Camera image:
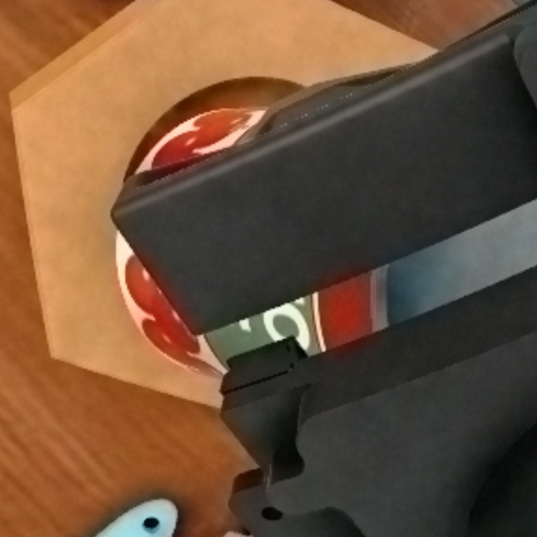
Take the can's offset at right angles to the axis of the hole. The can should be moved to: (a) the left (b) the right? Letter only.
b
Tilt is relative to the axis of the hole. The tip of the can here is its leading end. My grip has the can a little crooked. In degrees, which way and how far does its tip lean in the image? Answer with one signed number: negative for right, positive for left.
20.7°
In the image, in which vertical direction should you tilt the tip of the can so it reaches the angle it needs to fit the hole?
Up
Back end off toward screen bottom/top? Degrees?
Toward screen top, 10.7°
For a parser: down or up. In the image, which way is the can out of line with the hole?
down
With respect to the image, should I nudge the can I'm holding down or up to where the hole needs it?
up
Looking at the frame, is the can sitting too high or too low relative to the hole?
Too low
